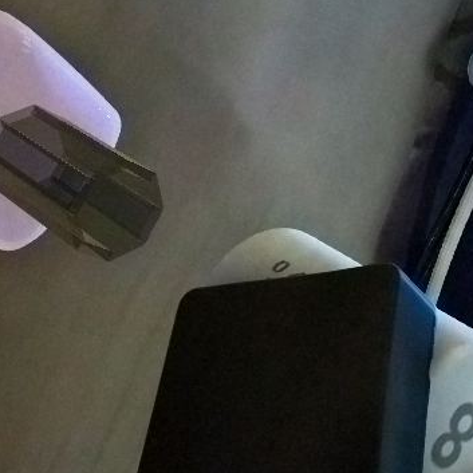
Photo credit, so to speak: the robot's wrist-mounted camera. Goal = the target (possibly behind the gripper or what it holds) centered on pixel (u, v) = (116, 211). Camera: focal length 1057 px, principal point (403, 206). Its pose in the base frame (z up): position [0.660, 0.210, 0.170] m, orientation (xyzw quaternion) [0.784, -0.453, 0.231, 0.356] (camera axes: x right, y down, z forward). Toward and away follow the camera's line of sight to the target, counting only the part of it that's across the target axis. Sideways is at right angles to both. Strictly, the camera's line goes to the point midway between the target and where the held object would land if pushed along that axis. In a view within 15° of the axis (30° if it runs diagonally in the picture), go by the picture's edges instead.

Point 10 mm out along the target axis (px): (159, 241)
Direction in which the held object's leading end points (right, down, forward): [-0.69, -0.33, 0.65]
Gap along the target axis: 33.3 mm
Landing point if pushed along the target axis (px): (99, 197)
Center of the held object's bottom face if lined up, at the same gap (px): (279, 323)
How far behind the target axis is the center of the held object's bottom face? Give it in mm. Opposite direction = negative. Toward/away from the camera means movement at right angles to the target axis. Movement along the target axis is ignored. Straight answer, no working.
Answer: -3.3
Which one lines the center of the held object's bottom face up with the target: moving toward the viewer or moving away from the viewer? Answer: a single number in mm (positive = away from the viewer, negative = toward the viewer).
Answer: 3.3
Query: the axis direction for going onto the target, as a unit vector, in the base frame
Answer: [0.00, 0.00, -1.00]
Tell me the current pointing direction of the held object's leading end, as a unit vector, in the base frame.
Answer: [-0.02, -0.01, -1.00]
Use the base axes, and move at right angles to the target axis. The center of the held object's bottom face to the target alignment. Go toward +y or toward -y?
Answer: -y
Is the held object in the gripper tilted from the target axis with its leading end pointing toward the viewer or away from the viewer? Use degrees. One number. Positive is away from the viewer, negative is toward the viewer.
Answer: 1
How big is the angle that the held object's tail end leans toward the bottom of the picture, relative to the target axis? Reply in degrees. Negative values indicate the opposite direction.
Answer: -1
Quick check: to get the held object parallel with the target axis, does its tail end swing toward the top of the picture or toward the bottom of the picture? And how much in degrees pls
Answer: Down, 1°
